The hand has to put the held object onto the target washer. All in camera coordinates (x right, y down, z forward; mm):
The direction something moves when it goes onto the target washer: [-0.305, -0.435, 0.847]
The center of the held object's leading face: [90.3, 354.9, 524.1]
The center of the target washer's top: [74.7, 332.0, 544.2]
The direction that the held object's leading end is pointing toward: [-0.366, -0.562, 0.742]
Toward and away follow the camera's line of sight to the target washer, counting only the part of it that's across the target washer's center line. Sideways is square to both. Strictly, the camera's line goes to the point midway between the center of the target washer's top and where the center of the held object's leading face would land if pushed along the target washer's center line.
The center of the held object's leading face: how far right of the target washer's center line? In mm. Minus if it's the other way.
3
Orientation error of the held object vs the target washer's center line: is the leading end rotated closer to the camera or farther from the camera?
Closer
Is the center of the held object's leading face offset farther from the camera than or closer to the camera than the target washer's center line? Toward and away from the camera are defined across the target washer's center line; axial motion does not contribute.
Farther
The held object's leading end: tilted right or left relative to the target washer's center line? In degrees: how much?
1° left
